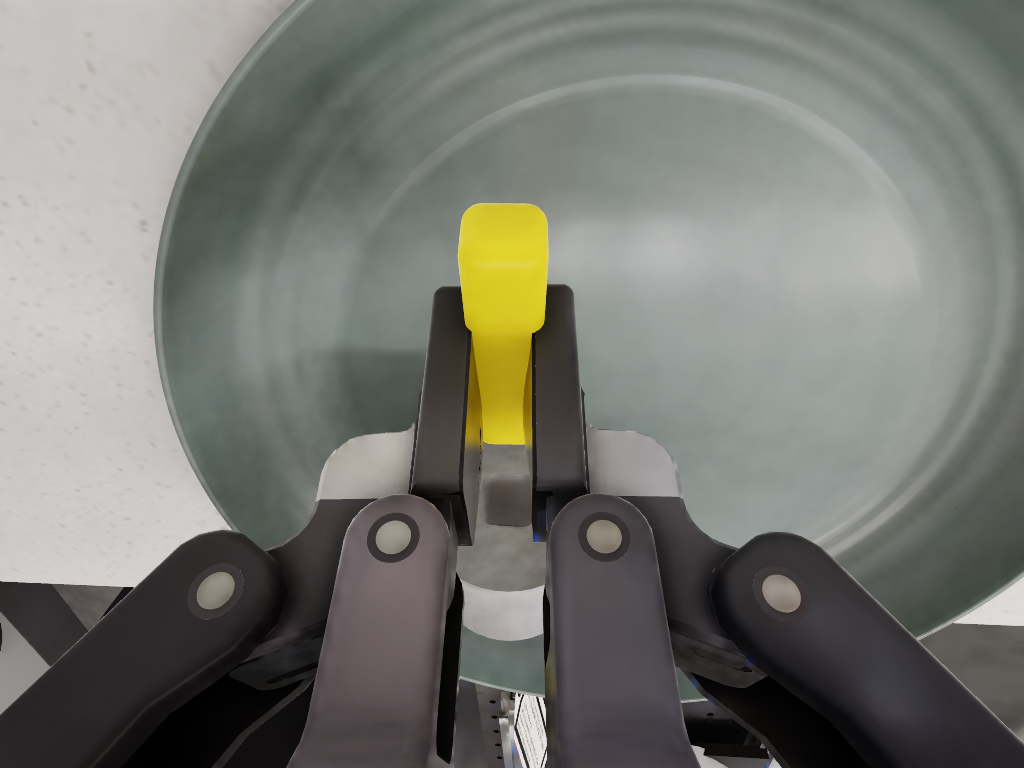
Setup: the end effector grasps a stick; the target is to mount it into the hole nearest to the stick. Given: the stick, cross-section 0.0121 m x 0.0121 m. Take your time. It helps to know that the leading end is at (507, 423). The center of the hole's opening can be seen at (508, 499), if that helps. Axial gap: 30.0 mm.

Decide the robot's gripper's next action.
Tilt the stick's rear end 4° away from the camera, pivoting on its leading end. Twist it 3° clockwise, as seen from its rear end. Shift the stick 2.5 mm towards the camera. Then slide it straight in.

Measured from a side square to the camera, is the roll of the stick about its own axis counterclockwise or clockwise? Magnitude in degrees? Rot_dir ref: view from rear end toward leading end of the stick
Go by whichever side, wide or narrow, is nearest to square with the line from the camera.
2° clockwise

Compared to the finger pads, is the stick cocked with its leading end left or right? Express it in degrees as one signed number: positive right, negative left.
0
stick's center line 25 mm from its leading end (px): (506, 351)
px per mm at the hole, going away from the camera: 3.7
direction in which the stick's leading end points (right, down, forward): [0.00, 0.56, 0.83]
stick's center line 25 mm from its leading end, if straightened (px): (506, 343)
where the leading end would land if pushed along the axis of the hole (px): (508, 489)
